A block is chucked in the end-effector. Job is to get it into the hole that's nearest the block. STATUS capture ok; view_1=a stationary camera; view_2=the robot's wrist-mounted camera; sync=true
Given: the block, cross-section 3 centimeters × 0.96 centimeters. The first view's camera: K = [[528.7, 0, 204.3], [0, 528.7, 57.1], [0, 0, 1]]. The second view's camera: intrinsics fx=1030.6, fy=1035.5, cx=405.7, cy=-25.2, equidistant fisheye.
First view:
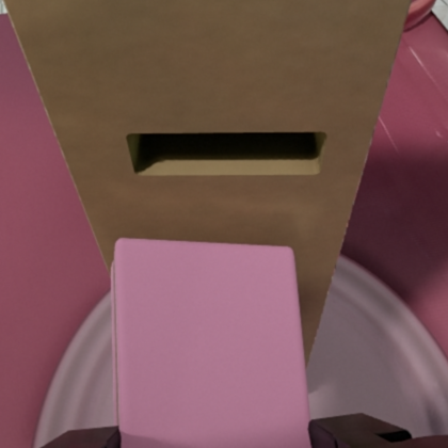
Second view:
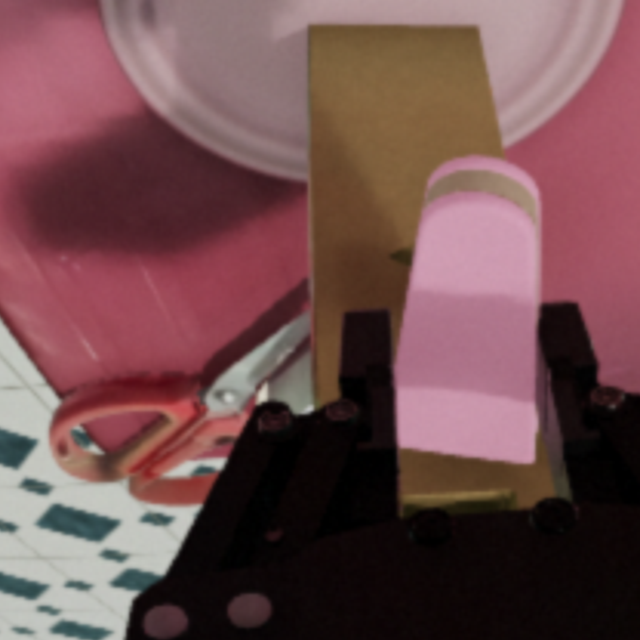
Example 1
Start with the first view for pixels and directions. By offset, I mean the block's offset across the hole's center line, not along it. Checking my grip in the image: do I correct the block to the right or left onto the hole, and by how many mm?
Right, 3.9 mm

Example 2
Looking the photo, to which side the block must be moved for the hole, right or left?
Right

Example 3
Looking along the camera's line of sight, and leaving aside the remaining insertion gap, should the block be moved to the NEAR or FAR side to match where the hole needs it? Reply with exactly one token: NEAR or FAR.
NEAR

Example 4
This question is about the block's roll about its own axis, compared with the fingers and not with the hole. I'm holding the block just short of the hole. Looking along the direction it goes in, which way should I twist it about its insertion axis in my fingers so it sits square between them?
Counterclockwise

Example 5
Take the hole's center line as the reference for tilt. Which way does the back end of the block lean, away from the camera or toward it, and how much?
Toward the camera, 2.1 degrees.

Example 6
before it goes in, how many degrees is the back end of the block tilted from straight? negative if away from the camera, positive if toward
+2.1°

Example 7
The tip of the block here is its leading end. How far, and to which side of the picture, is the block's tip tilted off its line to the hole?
4.0° to the left

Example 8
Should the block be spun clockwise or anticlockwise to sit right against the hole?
anticlockwise

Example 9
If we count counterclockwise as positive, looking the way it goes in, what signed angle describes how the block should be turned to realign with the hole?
14.2°
